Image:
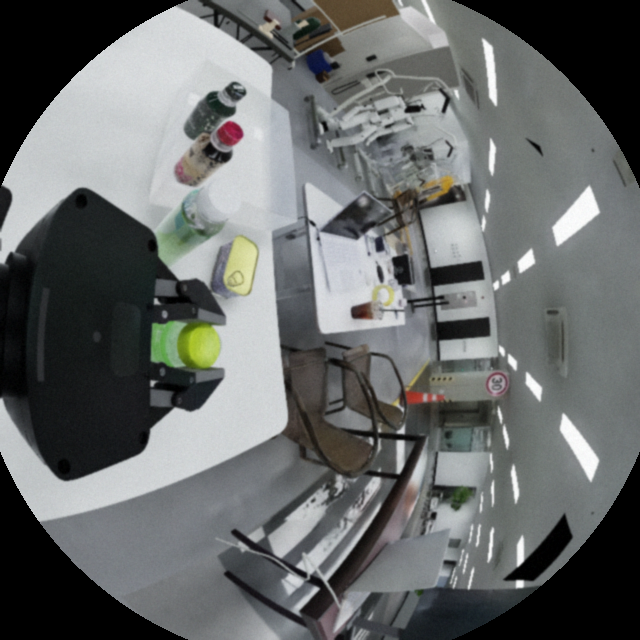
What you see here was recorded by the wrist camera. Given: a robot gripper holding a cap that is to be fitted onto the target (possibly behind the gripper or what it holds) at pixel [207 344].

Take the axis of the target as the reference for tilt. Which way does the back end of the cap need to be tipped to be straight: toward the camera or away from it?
The back end needs to be tipped toward the camera.

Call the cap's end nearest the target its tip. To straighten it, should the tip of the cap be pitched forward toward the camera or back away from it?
The tip should be pitched back away from the camera.

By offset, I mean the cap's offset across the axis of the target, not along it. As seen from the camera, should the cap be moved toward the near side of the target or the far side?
far

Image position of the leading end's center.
[194, 345]

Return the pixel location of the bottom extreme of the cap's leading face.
[195, 368]

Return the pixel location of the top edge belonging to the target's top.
[206, 327]

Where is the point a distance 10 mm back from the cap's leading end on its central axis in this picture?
[204, 345]

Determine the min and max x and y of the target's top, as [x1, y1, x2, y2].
[192, 327, 221, 362]

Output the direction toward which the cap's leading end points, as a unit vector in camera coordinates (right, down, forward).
[-0.95, 0.05, 0.32]

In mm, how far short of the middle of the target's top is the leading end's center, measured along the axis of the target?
9 mm

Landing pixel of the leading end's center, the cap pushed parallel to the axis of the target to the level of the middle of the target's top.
[189, 345]
